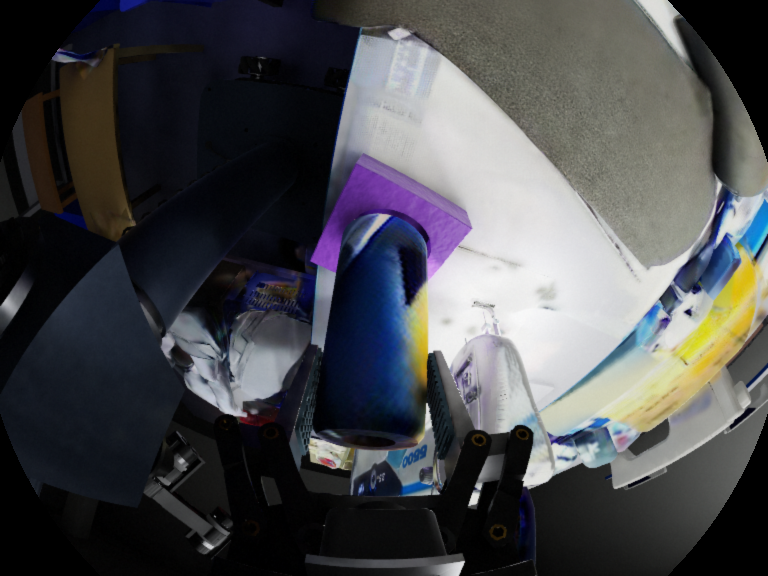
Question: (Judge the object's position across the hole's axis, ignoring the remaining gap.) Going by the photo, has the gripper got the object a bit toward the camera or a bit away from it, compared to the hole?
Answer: A bit toward the camera, 3 mm.

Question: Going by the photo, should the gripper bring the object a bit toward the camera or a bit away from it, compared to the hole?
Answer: A bit away from the camera, 3 mm.

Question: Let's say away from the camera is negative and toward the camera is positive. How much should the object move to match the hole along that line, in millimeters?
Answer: -3 mm

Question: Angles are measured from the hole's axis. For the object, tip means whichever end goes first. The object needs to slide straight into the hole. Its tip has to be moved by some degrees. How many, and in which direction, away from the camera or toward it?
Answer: 3.1 degrees, away from the camera.

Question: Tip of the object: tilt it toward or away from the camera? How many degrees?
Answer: Away, 3.1°

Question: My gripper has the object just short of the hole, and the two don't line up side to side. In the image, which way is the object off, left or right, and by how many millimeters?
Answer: Left, 5 mm

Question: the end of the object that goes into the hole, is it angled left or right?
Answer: left

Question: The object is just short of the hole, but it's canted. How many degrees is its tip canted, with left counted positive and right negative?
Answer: +4.7°
